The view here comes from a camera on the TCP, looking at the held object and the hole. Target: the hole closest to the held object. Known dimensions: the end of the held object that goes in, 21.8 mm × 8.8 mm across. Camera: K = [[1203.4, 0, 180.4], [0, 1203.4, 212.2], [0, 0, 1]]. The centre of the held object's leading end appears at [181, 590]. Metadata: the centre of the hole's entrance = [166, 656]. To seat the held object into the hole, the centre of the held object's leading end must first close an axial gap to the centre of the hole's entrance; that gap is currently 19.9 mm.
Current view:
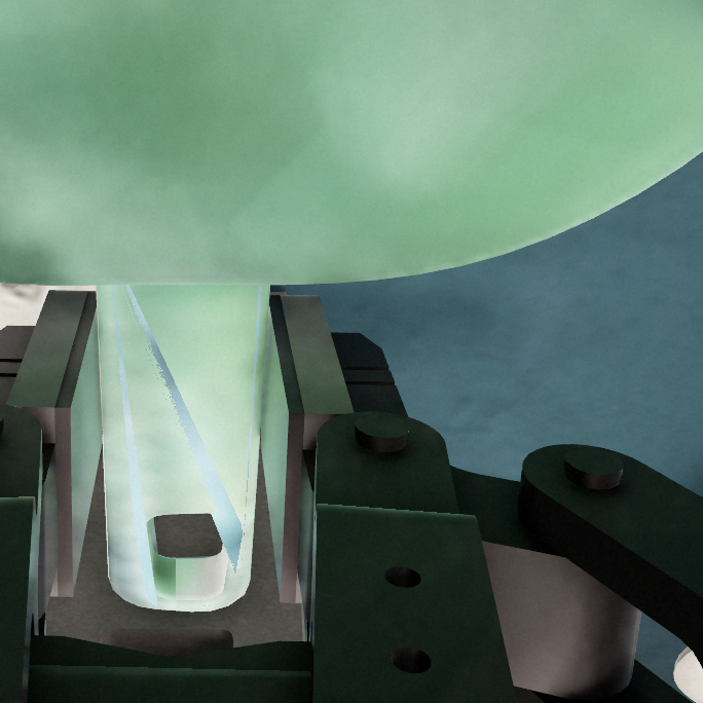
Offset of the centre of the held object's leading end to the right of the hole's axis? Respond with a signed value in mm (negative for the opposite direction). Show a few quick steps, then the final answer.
Leading end at [181, 590], hole at [166, 656]
Gap along the axis ≈ 19.9 mm
Pushed straight in, it lands at [183, 647]
Its miss has a component of 17.7 px right
Scale that way ≈ 5.84 px/mm
Offset = 17.7 / 5.84 = 3.0 mm
So: 3.0
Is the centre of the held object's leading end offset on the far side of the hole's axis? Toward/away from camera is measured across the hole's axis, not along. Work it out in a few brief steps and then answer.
Leading end at [181, 590], hole at [166, 656]
Gap along the axis ≈ 19.9 mm
Pushed straight in, it lands at [183, 647]
Its miss has a component of 7.7 px to the far side
Scale that way ≈ 5.61 px/mm
Offset = 7.7 / 5.61 = 1.4 mm
So: Yes
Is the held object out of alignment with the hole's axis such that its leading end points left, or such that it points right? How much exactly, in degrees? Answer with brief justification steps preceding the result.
Leading end at [181, 590]
50 mm back along its center line: [185, 385]
If it were straight, that would be at [173, 401]
The difference has a component of 12.9 px right
At about 7.58 px/mm, that's 12.9 / 7.58 = 1.7 mm
Its rear end leans asin(1.7 / 50) = 2° that way, so its leading end points left
So: 2° left
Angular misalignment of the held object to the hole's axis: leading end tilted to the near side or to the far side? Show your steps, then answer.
Leading end at [181, 590]
50 mm back along its center line: [185, 385]
If it were straight, that would be at [173, 401]
The difference has a component of 15.9 px to the far side
At about 6.12 px/mm, that's 15.9 / 6.12 = 2.6 mm
Its rear end leans asin(2.6 / 50) = 3° that way, so its leading end points to the near side
So: Near side
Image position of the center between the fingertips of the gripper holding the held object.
[182, 383]
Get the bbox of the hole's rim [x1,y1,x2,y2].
[97, 628, 233, 684]
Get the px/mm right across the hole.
5.9
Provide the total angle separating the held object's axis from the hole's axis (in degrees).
4
